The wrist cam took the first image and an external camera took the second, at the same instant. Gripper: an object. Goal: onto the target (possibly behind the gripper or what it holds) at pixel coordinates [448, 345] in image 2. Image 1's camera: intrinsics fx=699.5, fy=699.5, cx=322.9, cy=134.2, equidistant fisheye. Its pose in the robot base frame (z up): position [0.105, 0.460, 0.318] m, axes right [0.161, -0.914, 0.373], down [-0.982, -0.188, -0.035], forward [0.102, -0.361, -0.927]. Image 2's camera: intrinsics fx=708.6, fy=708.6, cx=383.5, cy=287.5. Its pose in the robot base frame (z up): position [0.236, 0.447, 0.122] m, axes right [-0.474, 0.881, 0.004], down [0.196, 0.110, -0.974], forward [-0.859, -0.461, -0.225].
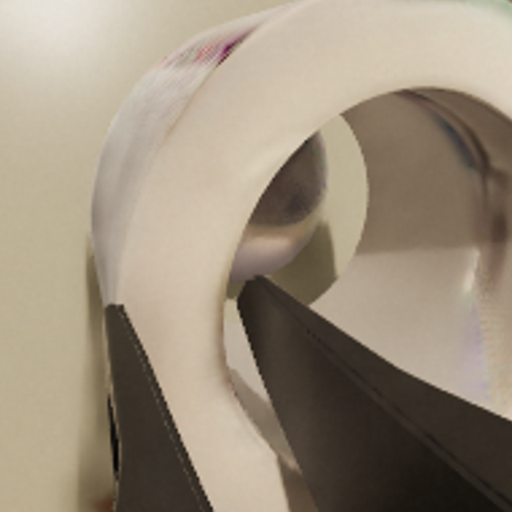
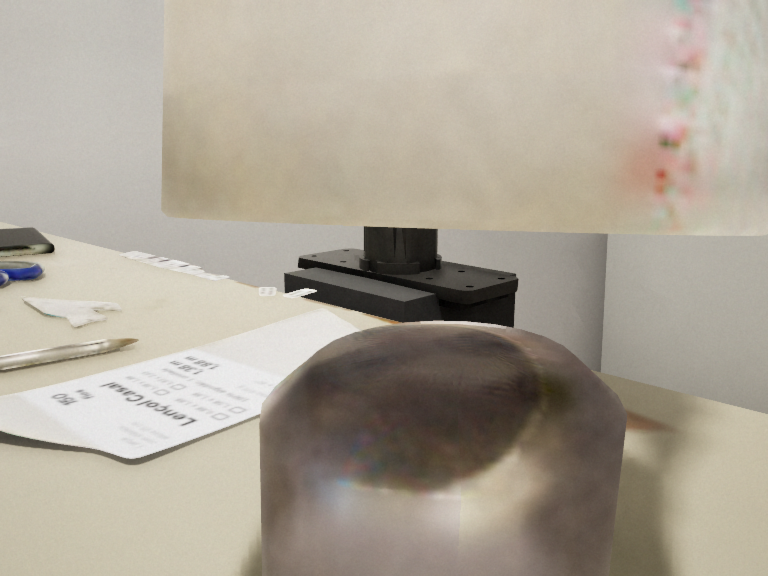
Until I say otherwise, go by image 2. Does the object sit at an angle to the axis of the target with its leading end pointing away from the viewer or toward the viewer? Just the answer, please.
toward

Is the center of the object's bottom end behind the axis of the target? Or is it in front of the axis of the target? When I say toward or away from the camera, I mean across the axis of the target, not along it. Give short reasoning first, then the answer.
Image 2: leading end at (461, 224), target at (448, 345)
Image 1: leading end at (264, 206), target at (245, 178)
Let g be the gap along the axis, d the offset away from image 2's camera, and s the offset to the right in image 2
s ≈ 2.1 mm
In image 2 it looks 24.8 mm out along the axis: 0.95 g + 0.3 d = 24.8
In image 1 it looks 8.6 mm across the axis (down is positive): 0.95 d + 0.3 s = 8.6
Solving: g = 23.5 mm, d = 8.4 mm
Answer: behind

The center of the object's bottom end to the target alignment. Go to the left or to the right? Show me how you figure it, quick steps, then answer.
Leading end at (461, 224), target at (448, 345)
Gap along the axis ≈ 23.4 mm
Pushed straight on, it lands at (458, 333)
Its miss has a component of 10.1 px to the right
Scale that way ≈ 4.87 px/mm
Offset = 10.1 / 4.87 = 2.1 mm
Answer: left

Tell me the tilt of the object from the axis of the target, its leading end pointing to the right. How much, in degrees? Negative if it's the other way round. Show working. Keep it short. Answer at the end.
Leading end at (461, 224)
30 mm back along its center line: (468, 73)
If it were straight, that would be at (466, 70)
The difference has a component of 2.1 px to the right
At about 5.1 px/mm, that's 2.1 / 5.1 = 0.4 mm
Its back end leans asin(0.4 / 30) = 1° that way, so its leading end points to the left
Answer: -1
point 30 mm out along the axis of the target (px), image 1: (271, 180)
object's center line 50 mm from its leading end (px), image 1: (323, 242)
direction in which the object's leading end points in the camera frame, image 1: [-0.38, -0.09, 0.92]
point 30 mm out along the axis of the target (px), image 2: (452, 195)
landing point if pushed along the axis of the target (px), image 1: (244, 202)
